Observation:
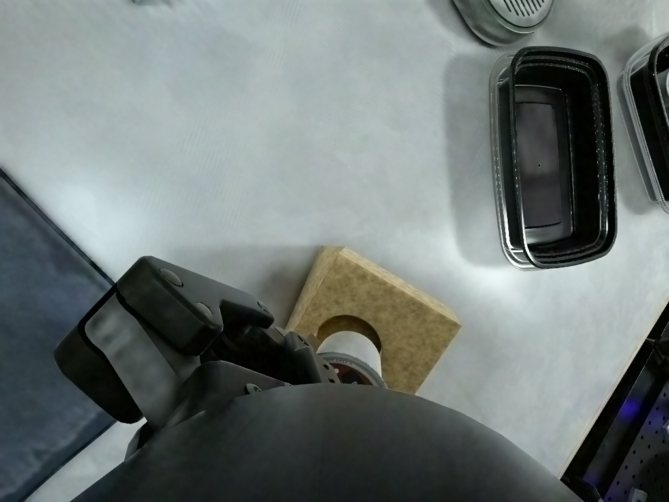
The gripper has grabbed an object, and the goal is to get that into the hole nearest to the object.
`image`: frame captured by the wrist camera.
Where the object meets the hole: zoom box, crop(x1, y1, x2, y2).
crop(290, 270, 440, 420)
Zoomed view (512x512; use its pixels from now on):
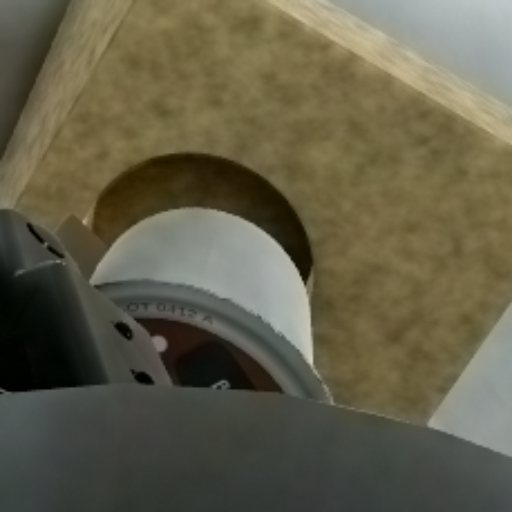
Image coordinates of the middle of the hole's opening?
(193, 267)
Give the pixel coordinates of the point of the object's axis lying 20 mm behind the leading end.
(183, 368)
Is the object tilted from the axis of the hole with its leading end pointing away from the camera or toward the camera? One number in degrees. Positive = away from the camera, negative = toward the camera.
-1
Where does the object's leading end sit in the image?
(200, 309)
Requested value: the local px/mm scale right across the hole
5.4
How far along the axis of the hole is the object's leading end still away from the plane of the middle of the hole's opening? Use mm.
20.1 mm
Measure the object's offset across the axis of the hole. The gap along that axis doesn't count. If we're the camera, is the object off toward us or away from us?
toward us
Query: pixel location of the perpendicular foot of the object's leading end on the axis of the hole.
(179, 315)
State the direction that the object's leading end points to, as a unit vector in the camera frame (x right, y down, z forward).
[0.17, -0.14, 0.97]
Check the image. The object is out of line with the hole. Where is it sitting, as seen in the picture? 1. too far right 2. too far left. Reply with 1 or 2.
1
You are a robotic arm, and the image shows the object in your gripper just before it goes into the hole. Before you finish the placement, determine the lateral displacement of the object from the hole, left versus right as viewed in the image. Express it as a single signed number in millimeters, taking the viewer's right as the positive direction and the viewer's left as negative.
+3.2 mm
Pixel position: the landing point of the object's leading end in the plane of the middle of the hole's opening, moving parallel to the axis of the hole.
(212, 261)
